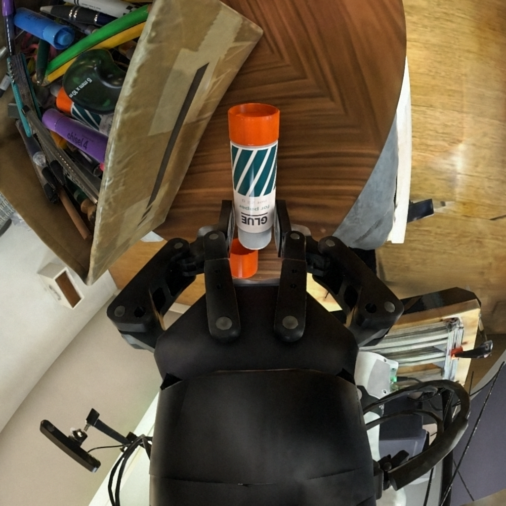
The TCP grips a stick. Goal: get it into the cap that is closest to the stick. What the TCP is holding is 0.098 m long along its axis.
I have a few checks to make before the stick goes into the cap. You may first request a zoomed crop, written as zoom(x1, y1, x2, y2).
zoom(120, 90, 350, 320)
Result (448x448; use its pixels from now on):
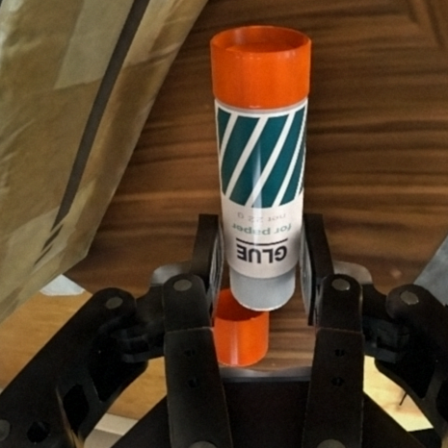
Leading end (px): (262, 291)
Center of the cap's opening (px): (237, 303)
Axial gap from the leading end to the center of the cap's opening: 17.2 mm
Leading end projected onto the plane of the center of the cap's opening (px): (262, 326)
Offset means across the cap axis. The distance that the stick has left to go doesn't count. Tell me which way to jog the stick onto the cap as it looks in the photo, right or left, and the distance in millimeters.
Left, 10.4 millimeters
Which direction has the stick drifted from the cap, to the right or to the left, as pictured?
It has drifted to the right.
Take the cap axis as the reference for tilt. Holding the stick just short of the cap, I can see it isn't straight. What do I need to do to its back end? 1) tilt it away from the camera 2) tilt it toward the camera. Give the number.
1
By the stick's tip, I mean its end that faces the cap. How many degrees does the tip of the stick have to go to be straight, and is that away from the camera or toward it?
12.8°, toward the camera
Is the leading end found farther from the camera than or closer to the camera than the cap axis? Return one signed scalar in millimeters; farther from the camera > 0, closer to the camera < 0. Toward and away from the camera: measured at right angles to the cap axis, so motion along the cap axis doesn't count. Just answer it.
-17.2
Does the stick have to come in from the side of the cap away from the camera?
No
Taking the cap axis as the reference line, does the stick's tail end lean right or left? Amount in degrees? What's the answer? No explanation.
1.0° left
